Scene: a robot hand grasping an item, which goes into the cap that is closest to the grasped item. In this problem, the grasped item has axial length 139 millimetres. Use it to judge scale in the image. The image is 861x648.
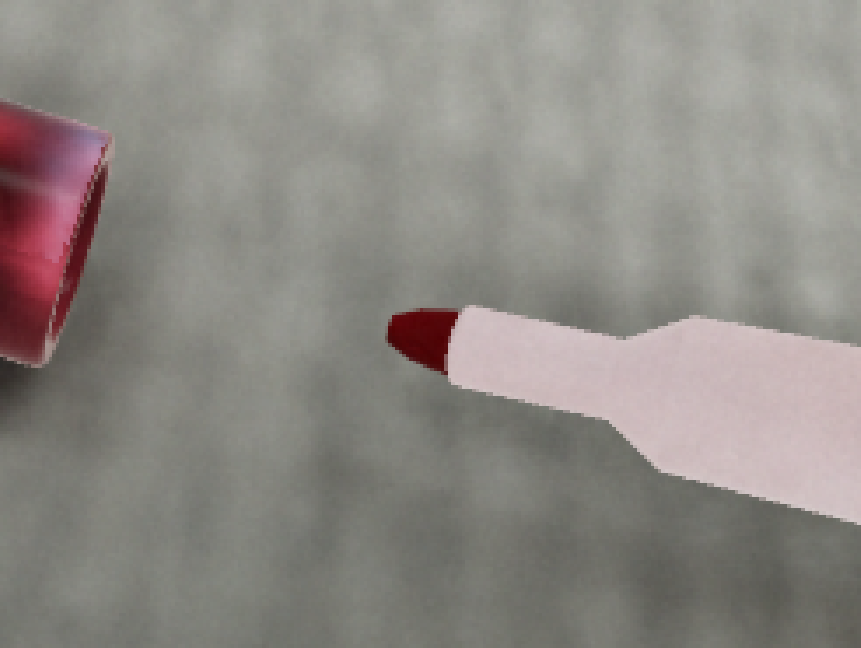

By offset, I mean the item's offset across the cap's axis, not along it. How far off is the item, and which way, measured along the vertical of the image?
1.1 mm toward the top

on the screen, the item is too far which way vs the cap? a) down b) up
b

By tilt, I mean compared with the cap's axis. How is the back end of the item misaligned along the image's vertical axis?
Tilted up

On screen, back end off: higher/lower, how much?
Higher, 4°

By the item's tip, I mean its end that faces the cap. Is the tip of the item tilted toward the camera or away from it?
away

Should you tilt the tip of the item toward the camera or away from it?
toward

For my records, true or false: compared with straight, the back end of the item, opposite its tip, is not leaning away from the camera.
True
